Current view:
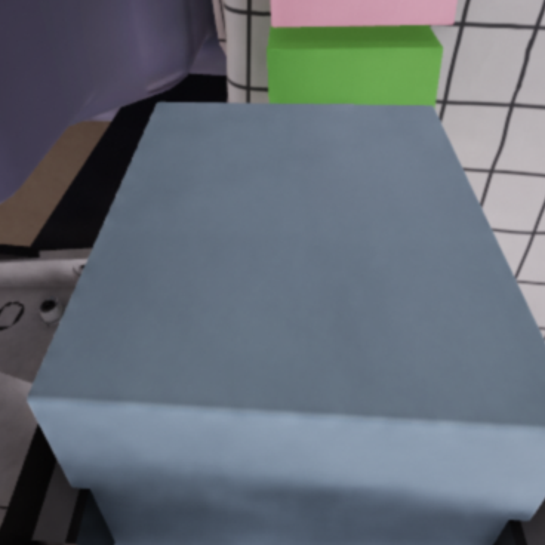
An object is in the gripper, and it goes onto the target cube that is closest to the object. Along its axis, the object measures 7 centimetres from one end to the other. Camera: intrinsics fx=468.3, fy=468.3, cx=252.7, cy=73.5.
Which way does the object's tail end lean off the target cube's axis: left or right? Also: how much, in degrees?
1 degree right

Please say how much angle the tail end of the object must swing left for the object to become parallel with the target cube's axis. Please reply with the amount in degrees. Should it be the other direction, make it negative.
1

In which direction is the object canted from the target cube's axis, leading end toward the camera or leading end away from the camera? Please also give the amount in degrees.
3 degrees toward

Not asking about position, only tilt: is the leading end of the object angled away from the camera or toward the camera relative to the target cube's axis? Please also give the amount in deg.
3 degrees toward

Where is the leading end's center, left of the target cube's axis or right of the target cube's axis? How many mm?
24 mm left

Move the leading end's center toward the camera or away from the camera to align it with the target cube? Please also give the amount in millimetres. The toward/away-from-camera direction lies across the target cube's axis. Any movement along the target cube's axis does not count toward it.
6 mm away

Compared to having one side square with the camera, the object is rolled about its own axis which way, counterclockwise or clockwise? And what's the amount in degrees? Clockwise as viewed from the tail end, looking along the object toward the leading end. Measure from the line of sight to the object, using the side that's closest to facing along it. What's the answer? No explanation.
1 degree clockwise

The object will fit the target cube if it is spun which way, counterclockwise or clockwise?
counterclockwise

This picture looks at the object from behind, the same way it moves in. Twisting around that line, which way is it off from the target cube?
Clockwise.

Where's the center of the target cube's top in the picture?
x=351, y=92

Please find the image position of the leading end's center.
x=290, y=203

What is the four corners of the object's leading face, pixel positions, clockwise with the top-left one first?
x=156, y=100, x=433, y=103, x=398, y=285, x=184, y=276

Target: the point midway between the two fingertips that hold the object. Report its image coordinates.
x=291, y=331

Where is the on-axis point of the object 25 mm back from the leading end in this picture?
x=290, y=279

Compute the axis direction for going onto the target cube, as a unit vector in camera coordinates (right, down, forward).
[0.09, -0.46, 0.88]

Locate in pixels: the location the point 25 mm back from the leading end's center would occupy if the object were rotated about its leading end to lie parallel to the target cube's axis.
x=288, y=275

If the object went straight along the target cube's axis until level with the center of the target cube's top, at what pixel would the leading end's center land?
x=294, y=84

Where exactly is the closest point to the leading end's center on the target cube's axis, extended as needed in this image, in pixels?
x=374, y=215
